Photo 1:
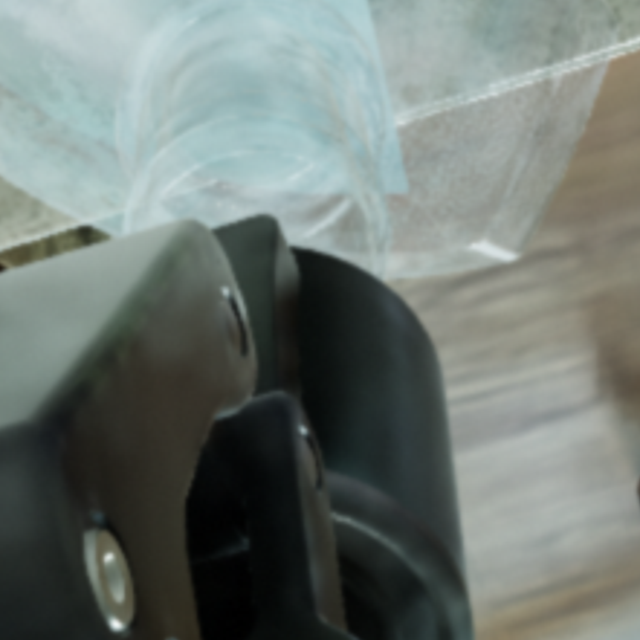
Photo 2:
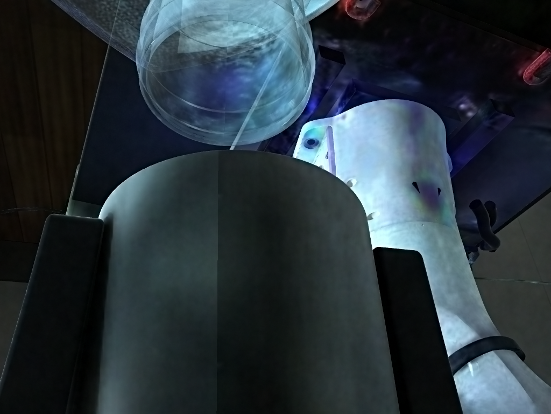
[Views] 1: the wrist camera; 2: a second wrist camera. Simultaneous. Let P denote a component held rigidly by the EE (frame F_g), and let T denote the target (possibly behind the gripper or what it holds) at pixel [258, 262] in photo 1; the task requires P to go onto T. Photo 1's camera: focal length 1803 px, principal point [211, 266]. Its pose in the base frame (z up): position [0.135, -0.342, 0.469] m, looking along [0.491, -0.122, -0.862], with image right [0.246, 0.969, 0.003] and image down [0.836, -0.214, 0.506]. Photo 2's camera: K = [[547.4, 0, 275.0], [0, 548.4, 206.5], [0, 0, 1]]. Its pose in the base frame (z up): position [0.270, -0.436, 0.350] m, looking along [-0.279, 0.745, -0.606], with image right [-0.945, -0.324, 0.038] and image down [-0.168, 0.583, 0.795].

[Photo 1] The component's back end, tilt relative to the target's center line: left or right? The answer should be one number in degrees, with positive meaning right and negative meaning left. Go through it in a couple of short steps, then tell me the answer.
Leading end at [262, 404]
10 mm back along its center line: [263, 456]
If it were straight, that would be at [265, 456]
The difference has a component of 1.9 px left
At about 9.15 px/mm, that's 1.9 / 9.15 = 0.2 mm
Its back end leans asin(0.2 / 10) = 1° that way, so its leading end points right
=> -1
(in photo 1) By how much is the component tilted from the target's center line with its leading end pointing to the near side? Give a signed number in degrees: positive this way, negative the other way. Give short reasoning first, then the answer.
Leading end at [262, 404]
10 mm back along its center line: [263, 456]
If it were straight, that would be at [265, 456]
The difference has a component of 0.6 px to the near side
At about 7.4 px/mm, that's 0.6 / 7.4 = 0.1 mm
Its back end leans asin(0.1 / 10) = 1° that way, so its leading end points to the far side
=> -1
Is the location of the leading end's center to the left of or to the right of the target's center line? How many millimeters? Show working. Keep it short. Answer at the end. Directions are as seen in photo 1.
Leading end at [262, 404], target at [258, 262]
Gap along the axis ≈ 35.7 mm
Pushed straight on, it lands at [255, 248]
Its miss has a component of 2.6 px left
Scale that way ≈ 7.61 px/mm
Offset = 2.6 / 7.61 = 0.3 mm
=> Left, 0.3 mm
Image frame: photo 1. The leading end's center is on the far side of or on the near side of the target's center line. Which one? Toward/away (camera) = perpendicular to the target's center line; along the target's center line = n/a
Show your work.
Photo 1: leading end at [262, 404], target at [258, 262]
Photo 2: leading end at [235, 238], target at [226, 89]
Let g be the gap along the axis, d the offset away from photo 1's camera, and s the offset to the right in photo 1
s ≈ -0.3 mm
In photo 1 it looks 16.2 mm out along the axis: 0.5 g + 0.86 d = 16.2
In photo 2 it looks 23.7 mm out along the axis: 0.65 g - 0.32 d + 0.69 s = 23.7
Solving: g = 35.8 mm, d = -2.0 mm
=> Near side
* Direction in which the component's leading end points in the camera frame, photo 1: [0.02, -0.50, 0.87]
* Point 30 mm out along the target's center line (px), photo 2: [223, 207]
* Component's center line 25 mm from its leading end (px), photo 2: [237, 390]
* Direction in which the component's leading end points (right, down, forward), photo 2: [-0.05, -0.79, 0.62]
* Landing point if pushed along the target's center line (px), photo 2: [236, 91]
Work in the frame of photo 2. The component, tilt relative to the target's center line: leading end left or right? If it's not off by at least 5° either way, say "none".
none
